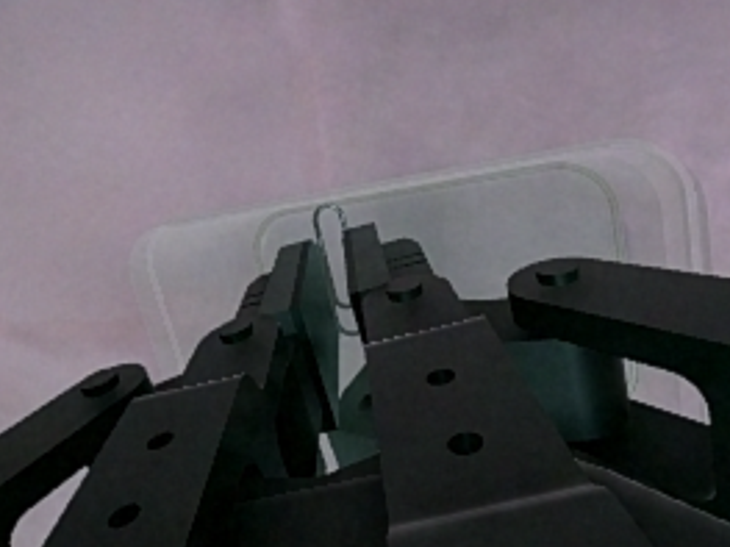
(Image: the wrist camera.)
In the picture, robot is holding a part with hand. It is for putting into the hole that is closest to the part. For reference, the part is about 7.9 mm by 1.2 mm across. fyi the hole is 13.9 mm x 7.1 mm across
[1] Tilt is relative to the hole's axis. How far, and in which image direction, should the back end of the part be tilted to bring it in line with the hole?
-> 4° to the left
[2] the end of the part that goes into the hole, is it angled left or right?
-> left
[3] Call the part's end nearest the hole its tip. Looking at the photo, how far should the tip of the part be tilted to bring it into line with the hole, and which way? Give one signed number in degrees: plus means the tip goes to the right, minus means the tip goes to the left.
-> 4°
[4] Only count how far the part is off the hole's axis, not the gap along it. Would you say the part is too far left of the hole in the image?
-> Yes
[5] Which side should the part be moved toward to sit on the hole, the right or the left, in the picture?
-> right
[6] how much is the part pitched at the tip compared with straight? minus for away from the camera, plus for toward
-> +12°
